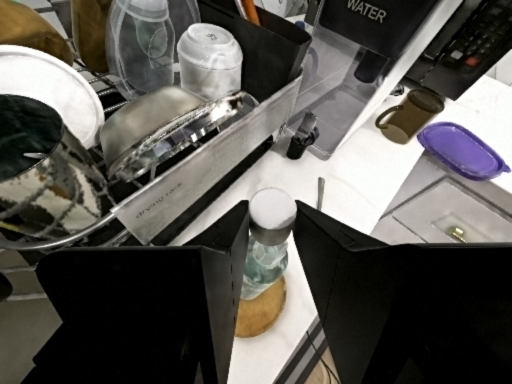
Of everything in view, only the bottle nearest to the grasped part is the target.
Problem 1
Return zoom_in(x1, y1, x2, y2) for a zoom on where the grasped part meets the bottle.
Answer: zoom_in(210, 180, 310, 280)
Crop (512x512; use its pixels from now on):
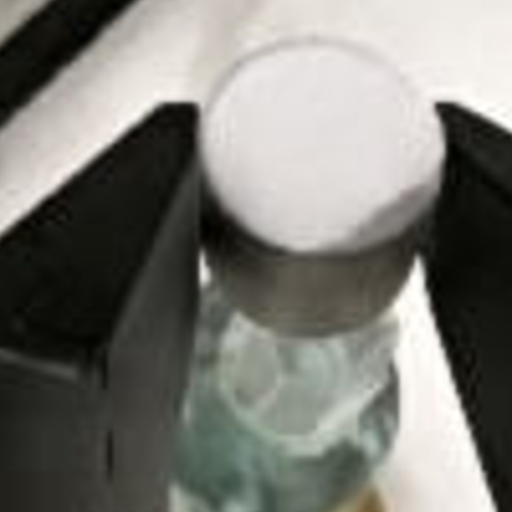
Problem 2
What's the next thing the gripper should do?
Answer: Swing the grasped part's tail end 9° right, pivoting on its lower end. Shift the grasped part 6.1 mm right and 4.2 mm down in the image. Then guide it straight on.
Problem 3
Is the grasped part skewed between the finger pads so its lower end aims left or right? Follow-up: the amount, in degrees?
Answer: Right, 1°
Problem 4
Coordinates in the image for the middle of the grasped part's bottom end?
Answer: (307, 233)
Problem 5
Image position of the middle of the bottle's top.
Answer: (328, 326)
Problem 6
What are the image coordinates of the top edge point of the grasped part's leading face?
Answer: (303, 138)
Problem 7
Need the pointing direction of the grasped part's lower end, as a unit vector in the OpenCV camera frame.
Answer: [0.00, 0.54, 0.84]
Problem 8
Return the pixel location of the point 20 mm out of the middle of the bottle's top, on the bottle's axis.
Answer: (374, 262)
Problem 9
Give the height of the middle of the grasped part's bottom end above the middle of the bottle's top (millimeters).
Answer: 16.7 mm
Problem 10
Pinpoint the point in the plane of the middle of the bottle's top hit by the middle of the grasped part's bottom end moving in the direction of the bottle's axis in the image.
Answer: (277, 288)
